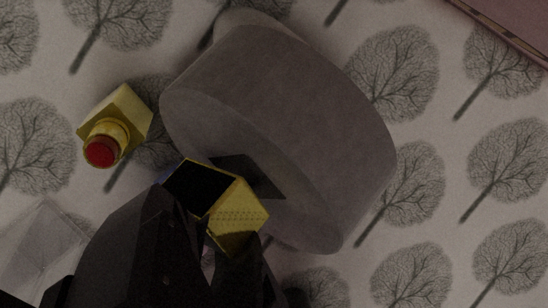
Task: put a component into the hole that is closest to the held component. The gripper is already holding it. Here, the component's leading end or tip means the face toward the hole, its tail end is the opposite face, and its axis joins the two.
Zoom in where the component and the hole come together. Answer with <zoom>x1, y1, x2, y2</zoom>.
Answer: <zoom>140, 110, 320, 290</zoom>
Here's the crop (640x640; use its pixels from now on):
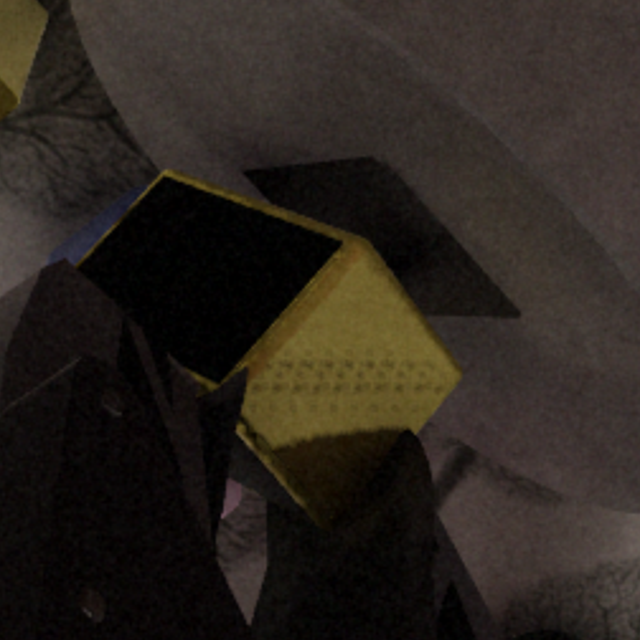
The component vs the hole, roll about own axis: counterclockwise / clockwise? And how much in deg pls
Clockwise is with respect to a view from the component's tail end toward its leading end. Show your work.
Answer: Across its leading end, its midline runs from [264, 195] to [367, 329]
Matched to the hole, that would run from [247, 192] to [385, 334]
So it's rolled about 19° clockwise
=> Clockwise, 19 degrees
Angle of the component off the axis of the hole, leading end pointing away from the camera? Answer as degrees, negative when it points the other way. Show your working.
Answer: Leading end at [317, 264]
10 mm back along its center line: [253, 336]
If it were straight, that would be at [253, 335]
The difference has a component of 0.6 px farther from the camera
At about 2.49 px/mm, that's 0.6 / 2.49 = 0.2 mm
Its tail end leans asin(0.2 / 10) = 1° that way, so its leading end points closer to the camera
=> -1
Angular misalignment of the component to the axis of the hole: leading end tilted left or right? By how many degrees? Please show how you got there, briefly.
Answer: Leading end at [317, 264]
10 mm back along its center line: [253, 336]
If it were straight, that would be at [253, 335]
The difference has a component of 1.4 px right
At about 9.96 px/mm, that's 1.4 / 9.96 = 0.1 mm
Its tail end leans asin(0.1 / 10) = 1° that way, so its leading end points left
=> Left, 1 degree
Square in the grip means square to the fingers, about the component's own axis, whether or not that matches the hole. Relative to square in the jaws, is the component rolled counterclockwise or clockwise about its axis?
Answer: Clockwise
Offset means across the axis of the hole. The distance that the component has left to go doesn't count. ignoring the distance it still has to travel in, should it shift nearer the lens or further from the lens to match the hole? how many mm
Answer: further from the lens, 2.6 mm
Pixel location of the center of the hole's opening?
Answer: [375, 240]
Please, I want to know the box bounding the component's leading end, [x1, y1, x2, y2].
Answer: [171, 162, 472, 373]
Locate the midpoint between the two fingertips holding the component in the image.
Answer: [274, 338]
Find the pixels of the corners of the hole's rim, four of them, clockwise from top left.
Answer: [240, 171], [380, 154], [526, 318], [371, 313]
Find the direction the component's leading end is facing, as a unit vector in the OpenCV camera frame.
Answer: [0.61, -0.71, 0.35]
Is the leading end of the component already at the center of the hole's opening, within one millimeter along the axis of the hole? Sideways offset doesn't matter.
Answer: No
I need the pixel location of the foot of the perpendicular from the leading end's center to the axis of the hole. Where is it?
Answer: [332, 288]
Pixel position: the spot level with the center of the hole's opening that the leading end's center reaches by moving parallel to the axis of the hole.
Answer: [360, 216]
